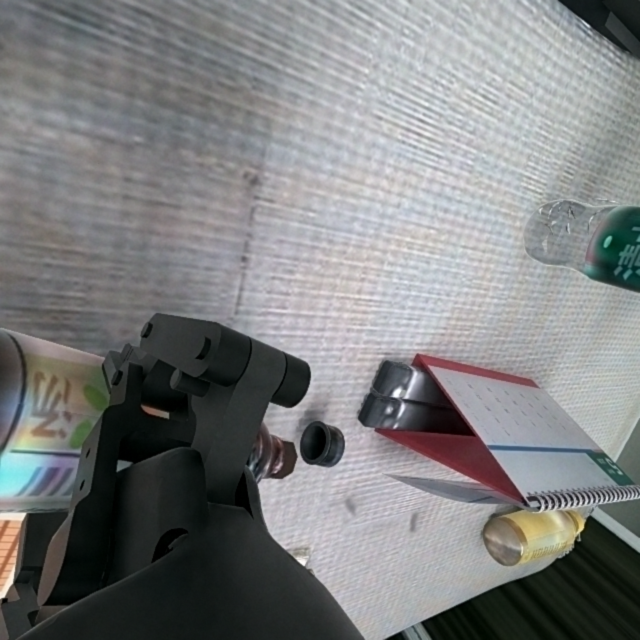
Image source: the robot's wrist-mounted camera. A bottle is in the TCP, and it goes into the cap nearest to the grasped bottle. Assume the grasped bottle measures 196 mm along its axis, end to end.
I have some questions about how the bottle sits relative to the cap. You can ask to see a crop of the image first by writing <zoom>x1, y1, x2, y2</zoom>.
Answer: <zoom>240, 380, 390, 530</zoom>
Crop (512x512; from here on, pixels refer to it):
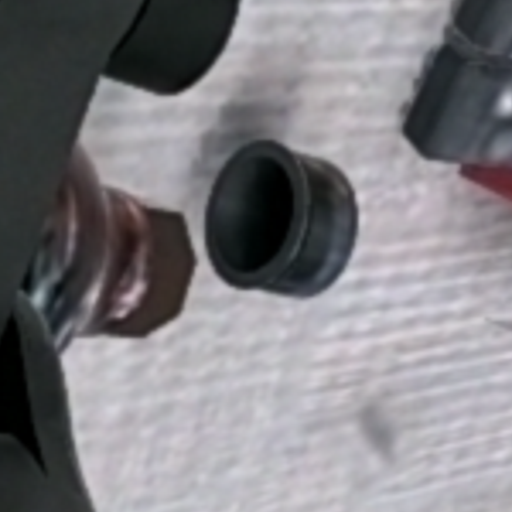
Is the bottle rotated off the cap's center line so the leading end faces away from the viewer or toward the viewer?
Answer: away
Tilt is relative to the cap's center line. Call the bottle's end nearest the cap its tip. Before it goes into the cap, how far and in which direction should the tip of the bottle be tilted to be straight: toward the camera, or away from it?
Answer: 9.3° toward the camera
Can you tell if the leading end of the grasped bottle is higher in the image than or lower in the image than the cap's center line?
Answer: lower
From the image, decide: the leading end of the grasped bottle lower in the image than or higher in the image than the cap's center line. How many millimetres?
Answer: lower, 15 mm
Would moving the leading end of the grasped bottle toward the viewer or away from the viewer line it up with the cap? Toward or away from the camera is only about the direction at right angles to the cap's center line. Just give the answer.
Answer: away
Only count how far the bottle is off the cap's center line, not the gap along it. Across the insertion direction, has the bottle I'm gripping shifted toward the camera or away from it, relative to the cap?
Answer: It has shifted toward the camera.
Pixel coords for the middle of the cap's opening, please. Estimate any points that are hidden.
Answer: [253, 213]
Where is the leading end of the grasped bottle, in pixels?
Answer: [146, 267]
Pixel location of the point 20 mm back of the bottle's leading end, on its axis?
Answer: [71, 256]
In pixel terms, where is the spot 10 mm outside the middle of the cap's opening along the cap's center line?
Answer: [218, 203]
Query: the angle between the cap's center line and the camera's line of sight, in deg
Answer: 47.9°
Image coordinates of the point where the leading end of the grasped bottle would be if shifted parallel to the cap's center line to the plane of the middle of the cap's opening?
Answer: [267, 294]
